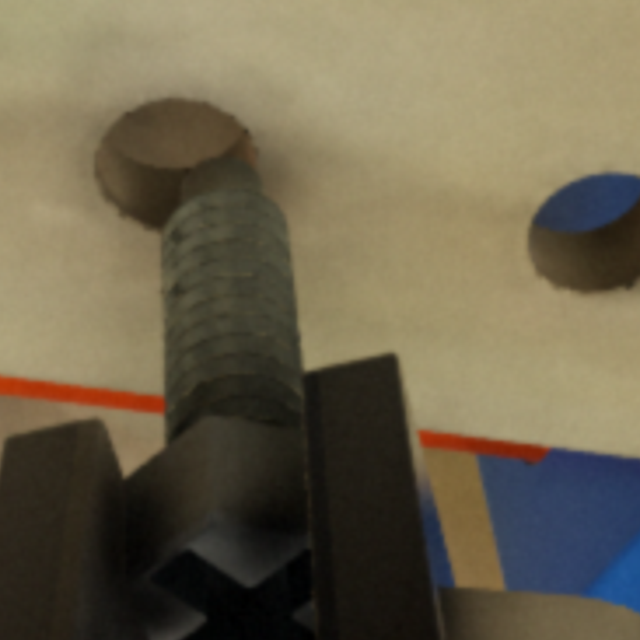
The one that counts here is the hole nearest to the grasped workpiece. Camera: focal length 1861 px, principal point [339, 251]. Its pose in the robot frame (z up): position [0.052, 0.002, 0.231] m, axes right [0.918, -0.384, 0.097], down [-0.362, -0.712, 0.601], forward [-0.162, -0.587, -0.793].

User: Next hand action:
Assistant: Shift the grasped workpiece 3.9 mm to the left and 2.1 mm toward the viewer. Then slide it straight in.

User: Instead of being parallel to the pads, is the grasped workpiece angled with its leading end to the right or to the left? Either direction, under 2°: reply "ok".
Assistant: ok

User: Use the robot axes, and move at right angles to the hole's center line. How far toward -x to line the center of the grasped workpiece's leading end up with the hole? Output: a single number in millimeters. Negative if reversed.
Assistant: 2.8

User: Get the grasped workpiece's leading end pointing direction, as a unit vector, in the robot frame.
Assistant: [0.01, -0.01, -1.00]

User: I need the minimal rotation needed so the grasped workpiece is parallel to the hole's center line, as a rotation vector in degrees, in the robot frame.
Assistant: [1, 0, 0]

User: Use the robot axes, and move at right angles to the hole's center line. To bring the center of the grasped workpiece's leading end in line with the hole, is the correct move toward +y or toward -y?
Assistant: +y

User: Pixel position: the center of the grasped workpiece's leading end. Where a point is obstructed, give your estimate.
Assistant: [222, 187]

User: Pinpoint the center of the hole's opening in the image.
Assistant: [177, 168]

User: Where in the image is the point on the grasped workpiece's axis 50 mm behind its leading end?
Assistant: [248, 603]

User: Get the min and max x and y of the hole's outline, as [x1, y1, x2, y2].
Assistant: [97, 101, 255, 231]

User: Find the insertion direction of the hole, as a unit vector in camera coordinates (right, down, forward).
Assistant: [-0.10, -0.60, 0.79]

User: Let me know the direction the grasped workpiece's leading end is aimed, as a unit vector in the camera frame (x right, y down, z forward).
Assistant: [-0.09, -0.59, 0.80]

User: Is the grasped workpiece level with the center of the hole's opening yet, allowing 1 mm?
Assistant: Yes

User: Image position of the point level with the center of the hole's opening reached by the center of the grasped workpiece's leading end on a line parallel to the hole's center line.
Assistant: [221, 185]
